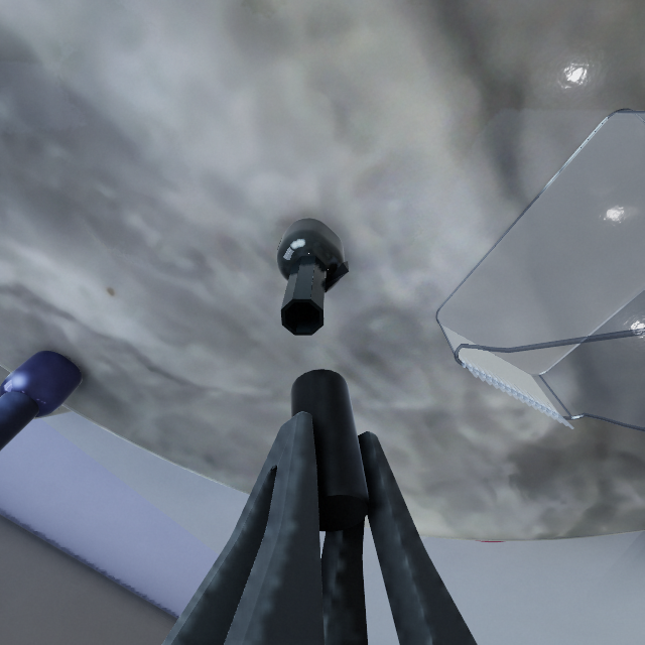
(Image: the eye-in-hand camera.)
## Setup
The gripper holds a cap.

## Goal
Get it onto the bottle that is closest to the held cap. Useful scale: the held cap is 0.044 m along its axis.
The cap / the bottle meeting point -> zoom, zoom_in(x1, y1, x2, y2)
zoom_in(160, 200, 530, 570)
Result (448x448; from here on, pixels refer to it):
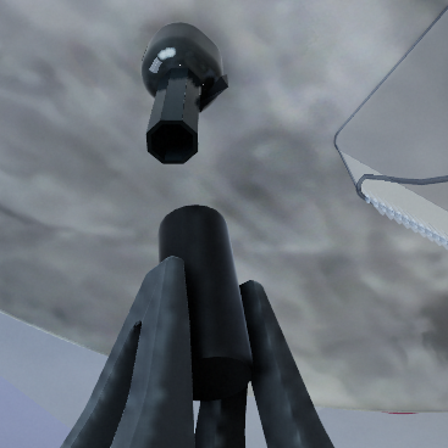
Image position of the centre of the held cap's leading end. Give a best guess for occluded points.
[192, 231]
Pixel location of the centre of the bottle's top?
[172, 142]
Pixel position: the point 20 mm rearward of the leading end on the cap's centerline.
[199, 286]
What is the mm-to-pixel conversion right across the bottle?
3.4
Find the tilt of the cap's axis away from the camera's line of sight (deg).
44.6
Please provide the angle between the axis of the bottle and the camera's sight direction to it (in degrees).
30.7
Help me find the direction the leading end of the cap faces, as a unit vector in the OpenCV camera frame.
[-0.10, -0.55, 0.83]
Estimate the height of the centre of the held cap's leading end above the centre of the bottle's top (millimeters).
12.2
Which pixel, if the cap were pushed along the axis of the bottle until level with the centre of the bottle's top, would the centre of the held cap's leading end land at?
[194, 205]
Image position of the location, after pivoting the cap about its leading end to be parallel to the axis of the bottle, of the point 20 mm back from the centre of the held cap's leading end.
[190, 284]
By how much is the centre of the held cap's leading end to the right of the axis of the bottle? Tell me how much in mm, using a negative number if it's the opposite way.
+8.4
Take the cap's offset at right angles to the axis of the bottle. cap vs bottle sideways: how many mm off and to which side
8.4 mm, right
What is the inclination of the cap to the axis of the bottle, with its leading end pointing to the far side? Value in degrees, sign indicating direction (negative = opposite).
-1.7
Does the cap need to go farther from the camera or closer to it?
Closer to the camera, by 22.2 mm.
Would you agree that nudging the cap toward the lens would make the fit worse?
No
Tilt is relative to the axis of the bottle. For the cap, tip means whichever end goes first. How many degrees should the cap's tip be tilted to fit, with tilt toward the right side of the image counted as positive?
7.2°
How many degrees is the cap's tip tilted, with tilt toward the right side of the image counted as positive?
-7.2°
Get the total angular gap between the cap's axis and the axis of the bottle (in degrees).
7.4
